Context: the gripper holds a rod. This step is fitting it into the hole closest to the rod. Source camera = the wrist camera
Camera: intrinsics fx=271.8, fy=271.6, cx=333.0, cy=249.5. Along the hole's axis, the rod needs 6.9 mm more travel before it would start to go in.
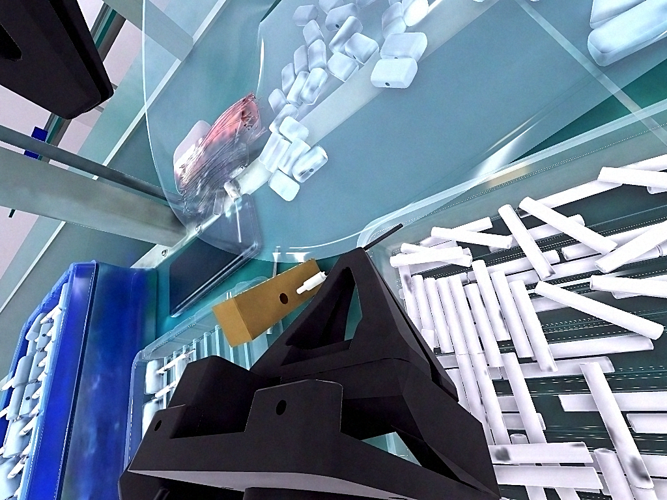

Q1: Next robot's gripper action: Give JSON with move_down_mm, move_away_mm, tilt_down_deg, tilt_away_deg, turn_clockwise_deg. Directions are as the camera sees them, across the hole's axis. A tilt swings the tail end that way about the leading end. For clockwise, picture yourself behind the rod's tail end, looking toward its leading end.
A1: {"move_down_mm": 0.5, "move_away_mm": -5.9, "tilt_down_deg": 9, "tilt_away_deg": -10, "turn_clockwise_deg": 0}

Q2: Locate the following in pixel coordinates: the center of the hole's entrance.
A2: (283, 298)

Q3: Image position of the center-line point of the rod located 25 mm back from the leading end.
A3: (331, 270)

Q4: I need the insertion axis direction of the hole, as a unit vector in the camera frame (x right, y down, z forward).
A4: [-0.79, 0.38, 0.48]

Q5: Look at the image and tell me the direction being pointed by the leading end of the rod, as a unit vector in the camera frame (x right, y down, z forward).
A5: [-0.79, 0.53, 0.30]

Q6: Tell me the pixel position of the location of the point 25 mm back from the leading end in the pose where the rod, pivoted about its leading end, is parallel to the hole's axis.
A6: (331, 278)

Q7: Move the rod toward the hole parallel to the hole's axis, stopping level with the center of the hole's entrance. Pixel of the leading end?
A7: (289, 295)

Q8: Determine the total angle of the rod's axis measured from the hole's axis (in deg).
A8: 14
